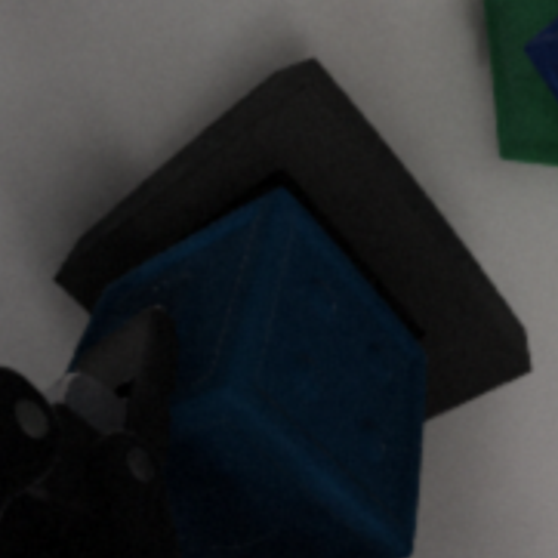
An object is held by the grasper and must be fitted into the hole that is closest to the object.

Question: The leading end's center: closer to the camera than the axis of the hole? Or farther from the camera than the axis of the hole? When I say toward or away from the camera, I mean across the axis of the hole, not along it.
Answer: Closer
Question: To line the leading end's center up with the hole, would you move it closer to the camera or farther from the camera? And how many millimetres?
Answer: 7.2 mm farther
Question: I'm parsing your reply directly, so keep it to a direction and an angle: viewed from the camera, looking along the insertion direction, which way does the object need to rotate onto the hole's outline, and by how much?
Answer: counterclockwise 2.9°
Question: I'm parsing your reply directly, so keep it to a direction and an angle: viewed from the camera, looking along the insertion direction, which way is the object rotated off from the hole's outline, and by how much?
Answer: clockwise 2.9°
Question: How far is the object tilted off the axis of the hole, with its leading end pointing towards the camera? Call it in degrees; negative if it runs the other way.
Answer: 7.8
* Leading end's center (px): (265, 317)
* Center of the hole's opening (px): (268, 309)
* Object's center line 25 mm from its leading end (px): (243, 400)
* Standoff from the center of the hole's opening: 12.5 mm
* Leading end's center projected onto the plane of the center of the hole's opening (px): (273, 286)
